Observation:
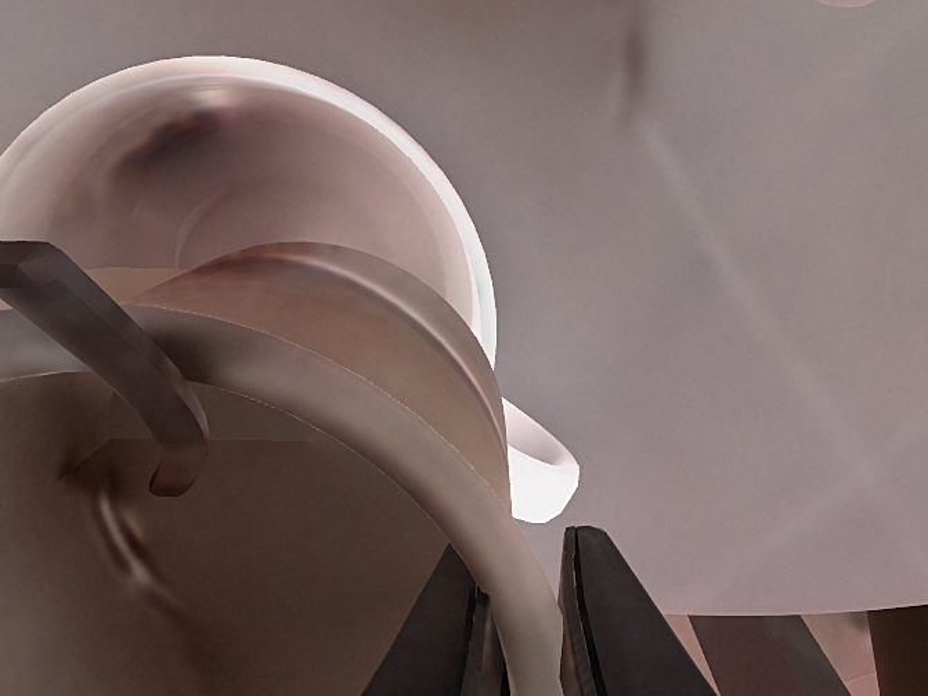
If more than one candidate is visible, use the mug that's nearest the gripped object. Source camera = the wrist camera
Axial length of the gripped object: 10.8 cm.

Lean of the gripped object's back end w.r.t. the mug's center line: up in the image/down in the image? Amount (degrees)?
down, 1°
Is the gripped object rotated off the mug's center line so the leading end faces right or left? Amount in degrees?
right, 1°
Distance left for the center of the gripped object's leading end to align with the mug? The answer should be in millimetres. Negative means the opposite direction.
16.8
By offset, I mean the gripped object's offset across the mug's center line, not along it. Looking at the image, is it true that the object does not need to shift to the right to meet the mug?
Yes
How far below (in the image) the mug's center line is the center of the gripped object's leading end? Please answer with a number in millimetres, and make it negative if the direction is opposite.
16.2
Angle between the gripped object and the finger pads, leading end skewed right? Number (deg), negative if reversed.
0
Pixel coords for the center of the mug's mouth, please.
(227, 333)
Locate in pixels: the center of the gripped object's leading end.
(308, 437)
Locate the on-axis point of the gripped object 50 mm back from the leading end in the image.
(228, 573)
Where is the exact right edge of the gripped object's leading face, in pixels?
(506, 435)
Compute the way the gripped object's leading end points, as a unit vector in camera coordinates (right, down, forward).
[-0.03, -0.20, 0.98]
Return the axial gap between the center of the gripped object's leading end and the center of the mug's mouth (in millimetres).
13.2 mm
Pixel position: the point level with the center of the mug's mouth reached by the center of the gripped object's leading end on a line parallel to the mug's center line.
(320, 414)
